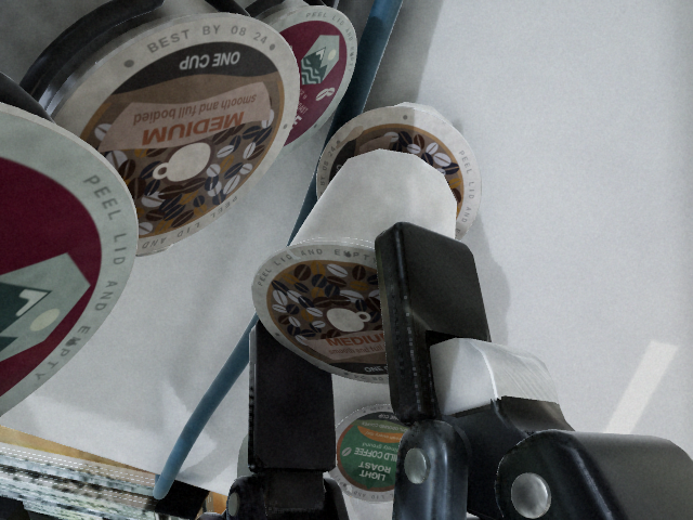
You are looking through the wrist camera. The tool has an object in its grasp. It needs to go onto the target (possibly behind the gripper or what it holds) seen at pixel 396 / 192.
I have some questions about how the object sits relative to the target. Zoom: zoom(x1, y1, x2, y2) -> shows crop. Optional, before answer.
zoom(170, 10, 570, 410)
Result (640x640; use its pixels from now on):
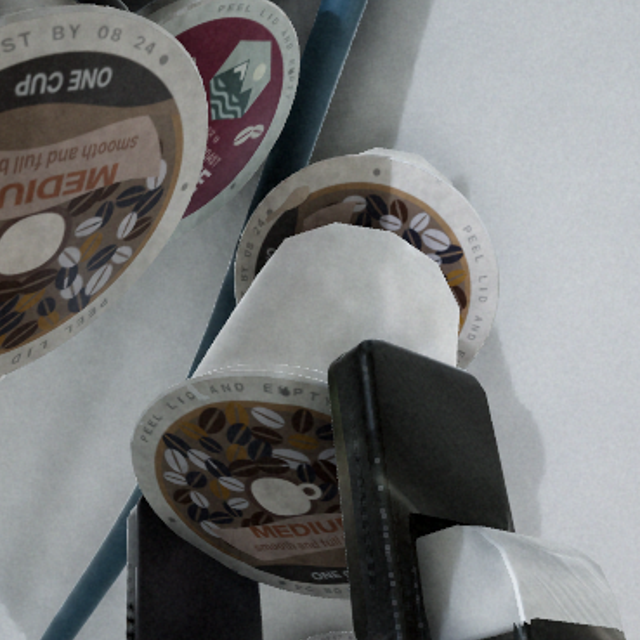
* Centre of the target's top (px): (362, 292)
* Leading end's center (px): (356, 308)
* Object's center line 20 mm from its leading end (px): (331, 383)
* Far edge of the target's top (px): (325, 403)
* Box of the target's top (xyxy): [233, 158, 498, 408]
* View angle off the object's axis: 41 degrees
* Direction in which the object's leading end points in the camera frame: [0.26, -0.70, 0.67]
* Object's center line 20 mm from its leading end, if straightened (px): (341, 352)
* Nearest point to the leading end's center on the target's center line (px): (356, 308)
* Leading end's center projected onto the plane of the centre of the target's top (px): (361, 292)
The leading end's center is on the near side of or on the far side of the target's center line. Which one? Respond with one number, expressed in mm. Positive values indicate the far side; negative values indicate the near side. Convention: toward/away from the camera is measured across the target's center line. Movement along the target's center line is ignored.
0.1
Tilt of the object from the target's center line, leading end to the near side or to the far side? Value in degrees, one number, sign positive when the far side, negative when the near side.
-19
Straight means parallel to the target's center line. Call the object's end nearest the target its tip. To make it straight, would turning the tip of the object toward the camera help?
No
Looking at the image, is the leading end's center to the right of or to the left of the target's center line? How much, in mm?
Left, 0.1 mm
